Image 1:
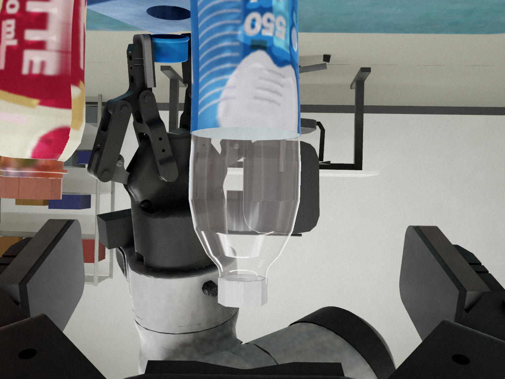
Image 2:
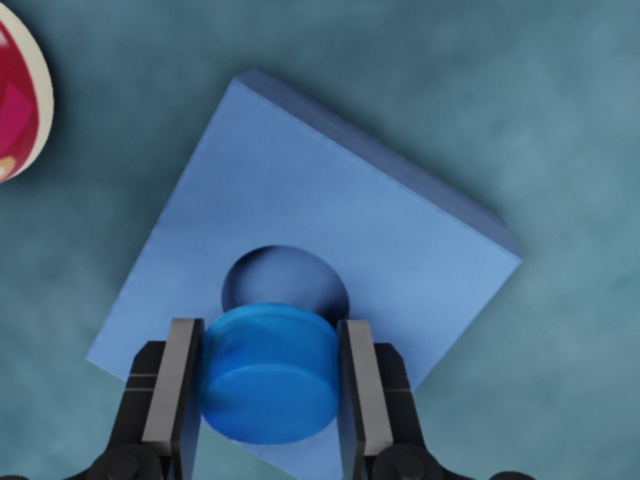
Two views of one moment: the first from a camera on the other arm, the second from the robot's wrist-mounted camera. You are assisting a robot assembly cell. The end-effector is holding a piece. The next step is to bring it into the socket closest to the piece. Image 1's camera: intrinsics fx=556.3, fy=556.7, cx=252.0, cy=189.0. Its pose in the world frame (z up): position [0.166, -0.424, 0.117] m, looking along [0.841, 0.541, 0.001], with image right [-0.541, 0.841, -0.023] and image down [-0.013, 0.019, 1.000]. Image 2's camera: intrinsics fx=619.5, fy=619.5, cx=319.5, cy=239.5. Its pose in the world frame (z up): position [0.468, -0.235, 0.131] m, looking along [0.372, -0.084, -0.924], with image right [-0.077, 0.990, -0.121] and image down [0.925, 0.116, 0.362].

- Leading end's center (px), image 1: [167, 35]
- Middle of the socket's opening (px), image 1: [169, 13]
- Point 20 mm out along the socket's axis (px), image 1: [169, 40]
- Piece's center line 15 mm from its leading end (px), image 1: [167, 56]
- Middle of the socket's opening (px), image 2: [284, 305]
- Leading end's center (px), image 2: [271, 347]
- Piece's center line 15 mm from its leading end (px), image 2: [269, 399]
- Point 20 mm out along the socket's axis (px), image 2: [269, 345]
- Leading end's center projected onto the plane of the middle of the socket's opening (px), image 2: [283, 314]
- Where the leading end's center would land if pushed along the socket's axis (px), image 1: [167, 13]
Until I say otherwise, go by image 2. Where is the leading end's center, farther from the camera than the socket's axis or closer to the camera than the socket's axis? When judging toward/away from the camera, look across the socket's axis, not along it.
Farther
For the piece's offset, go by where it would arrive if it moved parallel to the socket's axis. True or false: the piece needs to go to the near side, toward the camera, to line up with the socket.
True
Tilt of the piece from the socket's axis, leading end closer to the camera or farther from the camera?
Closer
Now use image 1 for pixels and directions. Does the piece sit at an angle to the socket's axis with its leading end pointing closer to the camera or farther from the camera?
Closer
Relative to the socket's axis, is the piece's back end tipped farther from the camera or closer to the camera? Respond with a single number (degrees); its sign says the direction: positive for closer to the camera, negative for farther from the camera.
-20
